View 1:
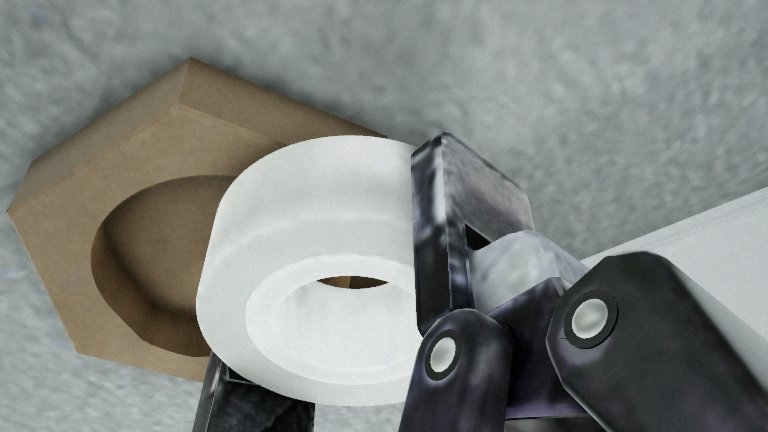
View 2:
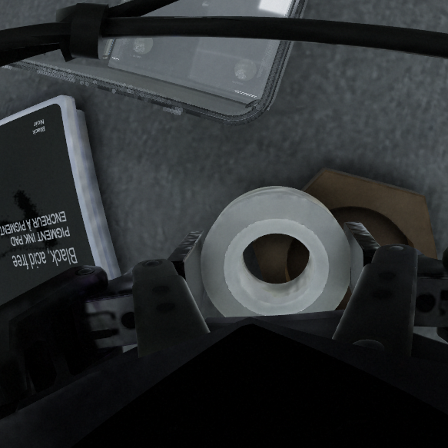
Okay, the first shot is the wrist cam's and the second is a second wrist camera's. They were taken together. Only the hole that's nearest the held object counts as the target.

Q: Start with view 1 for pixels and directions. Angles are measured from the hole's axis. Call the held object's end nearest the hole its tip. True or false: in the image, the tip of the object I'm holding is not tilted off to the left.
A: True
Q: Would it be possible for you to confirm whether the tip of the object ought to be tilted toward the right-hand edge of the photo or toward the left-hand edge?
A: It ought to be tilted toward the left-hand edge.
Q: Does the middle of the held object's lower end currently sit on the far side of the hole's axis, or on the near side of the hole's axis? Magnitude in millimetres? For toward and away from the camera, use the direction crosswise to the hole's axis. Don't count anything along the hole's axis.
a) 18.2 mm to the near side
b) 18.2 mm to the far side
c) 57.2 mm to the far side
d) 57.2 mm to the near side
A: a
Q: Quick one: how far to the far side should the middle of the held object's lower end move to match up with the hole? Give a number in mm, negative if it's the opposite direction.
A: 18.2
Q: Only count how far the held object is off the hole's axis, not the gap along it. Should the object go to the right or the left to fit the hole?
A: It should go to the left.
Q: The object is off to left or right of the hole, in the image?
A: Right
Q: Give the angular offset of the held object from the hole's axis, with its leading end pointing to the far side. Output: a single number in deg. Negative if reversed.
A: -3
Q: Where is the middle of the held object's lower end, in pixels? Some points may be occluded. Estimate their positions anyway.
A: (351, 247)
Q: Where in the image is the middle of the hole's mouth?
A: (221, 278)
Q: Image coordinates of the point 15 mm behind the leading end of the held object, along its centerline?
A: (348, 308)
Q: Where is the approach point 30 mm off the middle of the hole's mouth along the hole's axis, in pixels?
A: (205, 396)
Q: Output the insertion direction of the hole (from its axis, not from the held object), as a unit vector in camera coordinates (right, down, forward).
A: [-0.08, -0.65, 0.75]
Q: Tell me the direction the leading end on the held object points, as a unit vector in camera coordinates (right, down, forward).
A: [0.00, -0.69, 0.72]
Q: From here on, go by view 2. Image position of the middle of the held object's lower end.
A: (278, 252)
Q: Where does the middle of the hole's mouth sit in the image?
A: (351, 269)
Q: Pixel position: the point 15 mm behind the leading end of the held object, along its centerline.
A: (279, 265)
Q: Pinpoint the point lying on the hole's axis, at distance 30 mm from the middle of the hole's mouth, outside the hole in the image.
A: (361, 296)
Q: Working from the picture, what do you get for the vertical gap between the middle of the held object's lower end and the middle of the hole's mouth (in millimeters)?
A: 8.2 mm
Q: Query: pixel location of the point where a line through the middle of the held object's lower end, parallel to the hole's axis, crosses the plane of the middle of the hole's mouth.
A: (280, 247)
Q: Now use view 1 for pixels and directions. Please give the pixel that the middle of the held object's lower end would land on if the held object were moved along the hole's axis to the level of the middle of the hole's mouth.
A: (349, 219)
